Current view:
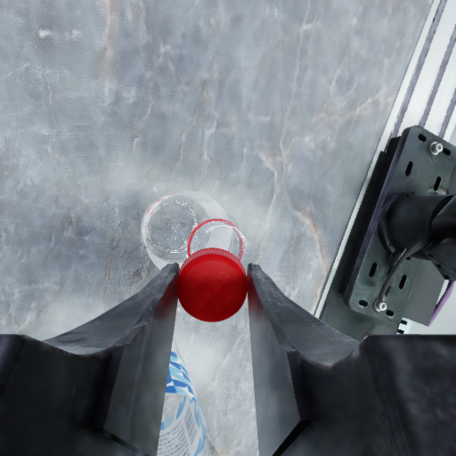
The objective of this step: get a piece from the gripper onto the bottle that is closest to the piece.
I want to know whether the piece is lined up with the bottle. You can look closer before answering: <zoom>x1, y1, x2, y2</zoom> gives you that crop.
<zoom>100, 180, 290, 370</zoom>
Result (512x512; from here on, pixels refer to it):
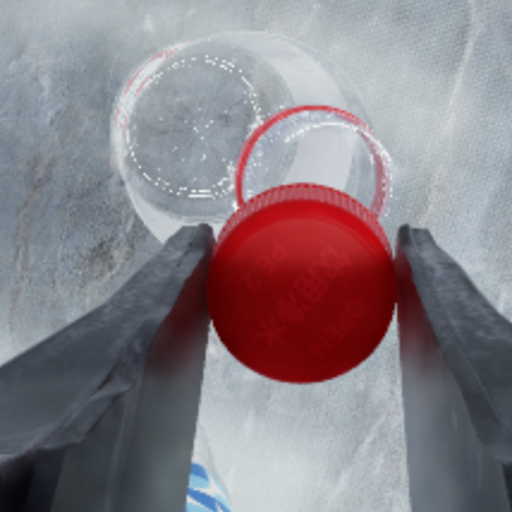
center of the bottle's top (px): [331, 192]
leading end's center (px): [302, 273]
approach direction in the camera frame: [-0.28, -0.07, 0.96]
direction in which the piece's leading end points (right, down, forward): [-0.04, -0.15, 0.99]
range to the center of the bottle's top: 16.0 cm
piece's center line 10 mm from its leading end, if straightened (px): [318, 287]
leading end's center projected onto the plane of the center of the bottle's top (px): [286, 259]
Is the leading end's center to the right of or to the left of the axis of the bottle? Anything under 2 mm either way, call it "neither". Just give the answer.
left
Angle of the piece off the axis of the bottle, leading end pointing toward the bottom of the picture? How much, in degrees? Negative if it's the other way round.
-4
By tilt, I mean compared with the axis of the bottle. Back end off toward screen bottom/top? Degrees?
Toward screen bottom, 4°
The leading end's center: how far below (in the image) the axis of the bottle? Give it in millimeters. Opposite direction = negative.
10.9
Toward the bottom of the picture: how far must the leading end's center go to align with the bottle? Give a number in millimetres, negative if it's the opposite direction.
-10.9
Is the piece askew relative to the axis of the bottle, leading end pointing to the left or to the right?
right
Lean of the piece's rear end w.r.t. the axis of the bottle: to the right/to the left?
left
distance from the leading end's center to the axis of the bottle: 13.4 mm
